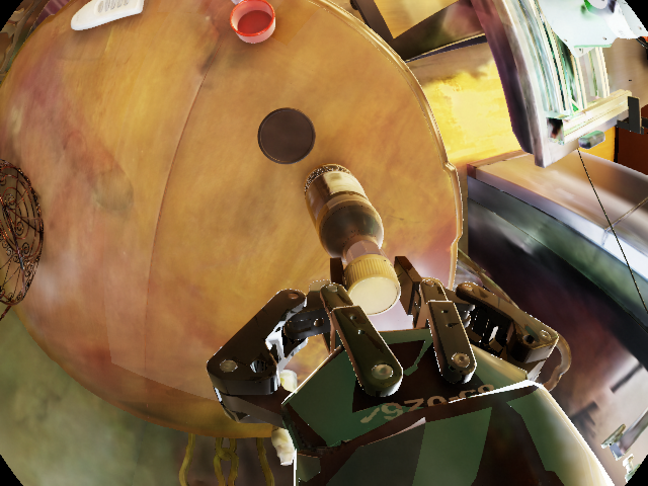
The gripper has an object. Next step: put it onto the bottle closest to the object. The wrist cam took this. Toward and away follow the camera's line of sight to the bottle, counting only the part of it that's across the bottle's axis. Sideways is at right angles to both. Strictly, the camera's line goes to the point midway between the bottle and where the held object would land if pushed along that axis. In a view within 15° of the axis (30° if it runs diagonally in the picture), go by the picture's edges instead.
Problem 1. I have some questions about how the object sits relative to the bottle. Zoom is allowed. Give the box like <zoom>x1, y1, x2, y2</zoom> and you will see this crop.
<zoom>320, 230, 430, 340</zoom>
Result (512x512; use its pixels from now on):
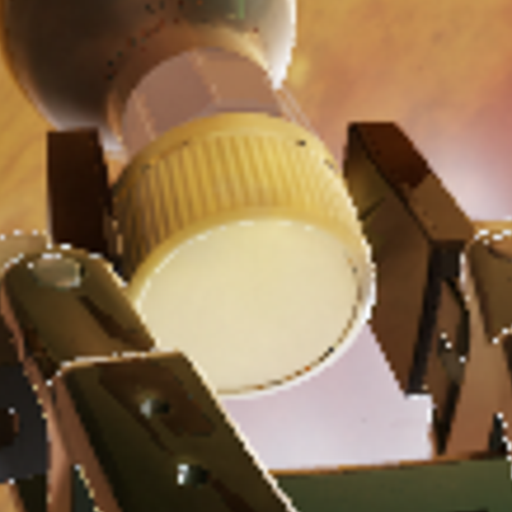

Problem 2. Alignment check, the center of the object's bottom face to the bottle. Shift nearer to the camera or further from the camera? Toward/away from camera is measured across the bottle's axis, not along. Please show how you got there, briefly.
Leading end at [225, 216], bottle at [235, 180]
Gap along the axis ≈ 9.0 mm
Pushed straight on, it lands at [208, 180]
Its miss has a component of 11.9 px nearer to the camera
Scale that way ≈ 5.7 px/mm
Offset = 11.9 / 5.7 = 2.1 mm
=> further

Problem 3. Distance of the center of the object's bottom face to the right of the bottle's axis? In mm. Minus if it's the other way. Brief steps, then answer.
Leading end at [225, 216], bottle at [235, 180]
Gap along the axis ≈ 9.0 mm
Pushed straight on, it lands at [208, 180]
Its miss has a component of 23.8 px to the left
Scale that way ≈ 7.09 px/mm
Offset = 23.8 / 7.09 = 3.4 mm
=> -3.4
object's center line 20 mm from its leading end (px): [250, 315]
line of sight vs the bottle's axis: 37°
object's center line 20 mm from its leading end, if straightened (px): [267, 306]
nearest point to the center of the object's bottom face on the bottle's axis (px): [252, 216]
